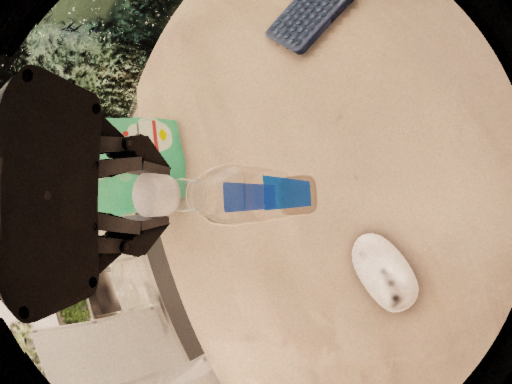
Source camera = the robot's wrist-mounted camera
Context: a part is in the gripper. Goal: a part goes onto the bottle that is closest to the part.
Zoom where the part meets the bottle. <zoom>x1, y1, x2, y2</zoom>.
<zoom>120, 140, 220, 240</zoom>
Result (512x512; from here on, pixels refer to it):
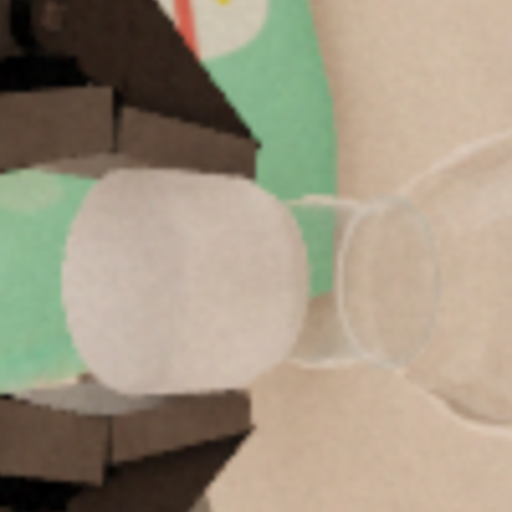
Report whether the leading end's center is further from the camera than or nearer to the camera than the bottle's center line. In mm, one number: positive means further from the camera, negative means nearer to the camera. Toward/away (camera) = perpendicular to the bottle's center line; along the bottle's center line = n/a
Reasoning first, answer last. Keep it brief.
Leading end at [244, 281], bottle at [301, 281]
Gap along the axis ≈ 8.8 mm
Pushed straight on, it lands at [293, 281]
Its miss has a component of 8.3 px further from the camera
Scale that way ≈ 3.11 px/mm
Offset = 8.3 / 3.11 = 2.7 mm
Final answer: 2.7
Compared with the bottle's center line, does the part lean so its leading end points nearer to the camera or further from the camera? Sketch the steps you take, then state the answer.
If it were straight, the part would be seen about 63° from end-on
It's seen about 47° from end-on
Its back end leans 63 - 47 = 16° nearer to the camera, so its leading end points further from the camera
Final answer: Further
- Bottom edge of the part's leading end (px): [245, 376]
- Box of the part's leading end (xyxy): [186, 186, 311, 376]
